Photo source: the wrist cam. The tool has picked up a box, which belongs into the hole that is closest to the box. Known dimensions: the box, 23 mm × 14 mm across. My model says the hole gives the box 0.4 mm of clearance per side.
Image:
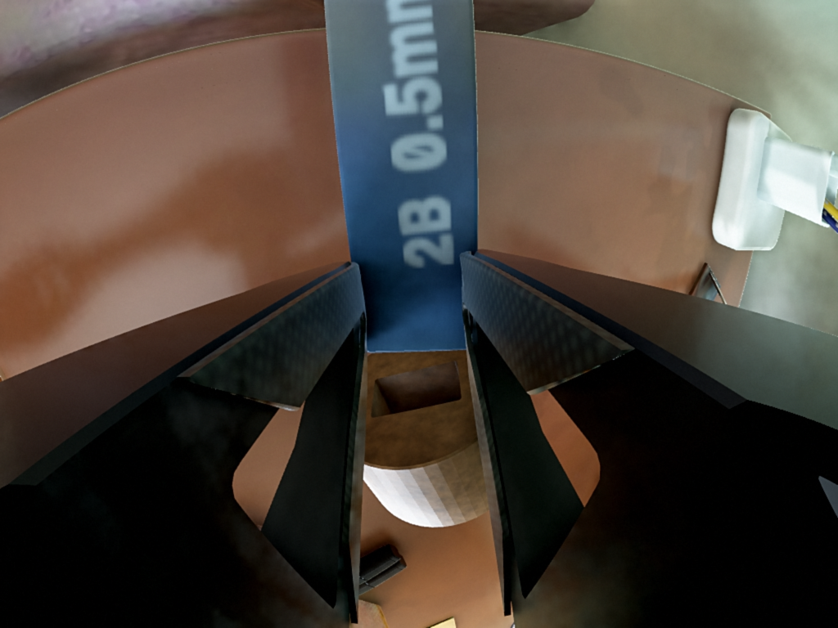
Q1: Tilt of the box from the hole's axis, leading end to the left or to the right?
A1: Left

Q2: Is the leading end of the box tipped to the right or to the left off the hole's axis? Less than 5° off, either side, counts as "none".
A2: Left

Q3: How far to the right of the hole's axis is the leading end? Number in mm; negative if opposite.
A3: +6.1

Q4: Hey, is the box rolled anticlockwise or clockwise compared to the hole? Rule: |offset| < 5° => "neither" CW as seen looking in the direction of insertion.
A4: neither

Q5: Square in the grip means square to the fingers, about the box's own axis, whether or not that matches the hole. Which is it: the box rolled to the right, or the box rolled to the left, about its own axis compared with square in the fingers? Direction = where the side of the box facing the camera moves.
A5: Left

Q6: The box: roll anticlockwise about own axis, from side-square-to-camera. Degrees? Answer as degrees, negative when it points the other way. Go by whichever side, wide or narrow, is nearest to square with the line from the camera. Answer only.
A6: -3

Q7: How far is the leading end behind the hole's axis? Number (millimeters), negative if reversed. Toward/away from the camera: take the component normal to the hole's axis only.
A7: -6.0

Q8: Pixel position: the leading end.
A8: (420, 333)

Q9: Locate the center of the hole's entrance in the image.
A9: (415, 388)

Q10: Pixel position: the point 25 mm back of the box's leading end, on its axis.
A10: (413, 224)

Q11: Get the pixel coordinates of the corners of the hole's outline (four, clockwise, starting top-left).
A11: (375, 379), (457, 360), (461, 399), (370, 418)

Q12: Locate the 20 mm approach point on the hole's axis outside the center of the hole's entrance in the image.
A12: (389, 329)

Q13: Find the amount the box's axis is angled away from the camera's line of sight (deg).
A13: 56

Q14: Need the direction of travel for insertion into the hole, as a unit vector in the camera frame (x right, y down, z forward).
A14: [0.29, 0.80, 0.53]

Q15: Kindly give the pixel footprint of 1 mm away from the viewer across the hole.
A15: 2.5

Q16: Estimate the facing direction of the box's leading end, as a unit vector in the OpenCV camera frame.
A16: [0.05, 0.85, 0.52]

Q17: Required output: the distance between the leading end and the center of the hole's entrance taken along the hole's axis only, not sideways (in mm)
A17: 19.9

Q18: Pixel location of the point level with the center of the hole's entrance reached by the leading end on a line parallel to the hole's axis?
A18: (443, 394)
